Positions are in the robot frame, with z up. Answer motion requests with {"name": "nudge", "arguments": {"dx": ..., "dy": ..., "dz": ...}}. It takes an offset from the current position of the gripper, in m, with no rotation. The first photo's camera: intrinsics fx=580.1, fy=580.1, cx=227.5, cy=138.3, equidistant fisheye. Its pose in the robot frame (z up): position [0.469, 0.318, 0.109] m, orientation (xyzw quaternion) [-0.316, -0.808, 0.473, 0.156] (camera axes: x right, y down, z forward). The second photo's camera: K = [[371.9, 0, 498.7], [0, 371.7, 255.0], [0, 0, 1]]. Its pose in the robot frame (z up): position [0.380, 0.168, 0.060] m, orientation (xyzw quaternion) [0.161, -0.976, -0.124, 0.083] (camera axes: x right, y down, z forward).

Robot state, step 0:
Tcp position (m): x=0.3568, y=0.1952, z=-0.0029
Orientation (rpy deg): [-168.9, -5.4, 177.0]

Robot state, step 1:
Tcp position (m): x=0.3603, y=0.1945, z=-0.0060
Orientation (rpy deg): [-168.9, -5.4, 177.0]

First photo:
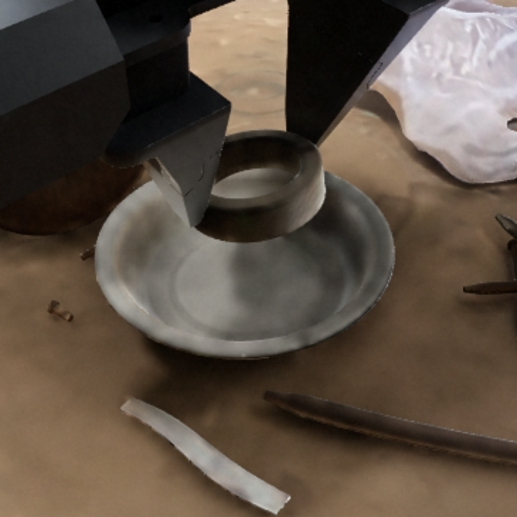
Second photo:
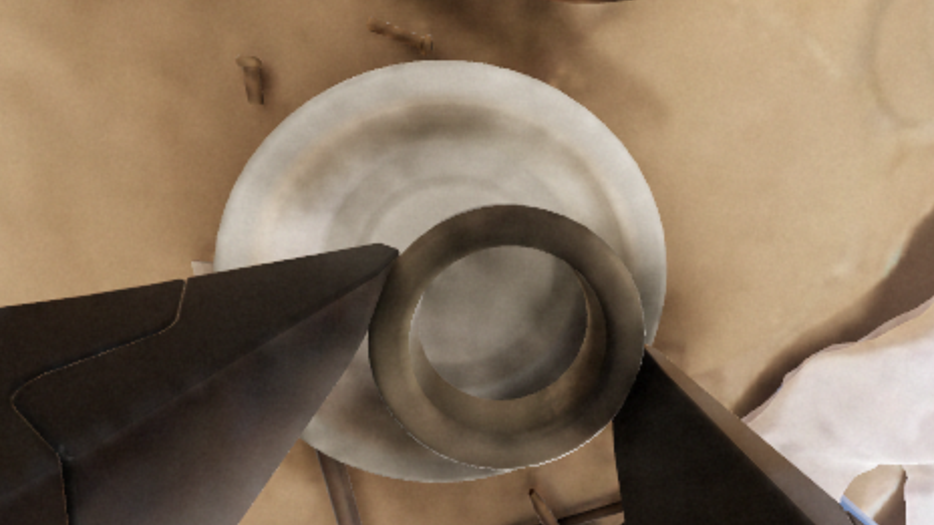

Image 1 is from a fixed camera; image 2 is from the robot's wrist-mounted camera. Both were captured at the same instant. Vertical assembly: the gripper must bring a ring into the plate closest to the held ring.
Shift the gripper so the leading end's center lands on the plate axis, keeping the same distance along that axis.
{"name": "nudge", "arguments": {"dx": 0.0090, "dy": 0.0035, "dz": 0.0000}}
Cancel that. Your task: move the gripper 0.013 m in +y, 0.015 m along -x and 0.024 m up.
{"name": "nudge", "arguments": {"dx": -0.0150, "dy": 0.0130, "dz": 0.0240}}
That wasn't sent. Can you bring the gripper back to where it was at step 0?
{"name": "nudge", "arguments": {"dx": -0.0035, "dy": 0.0007, "dz": 0.0031}}
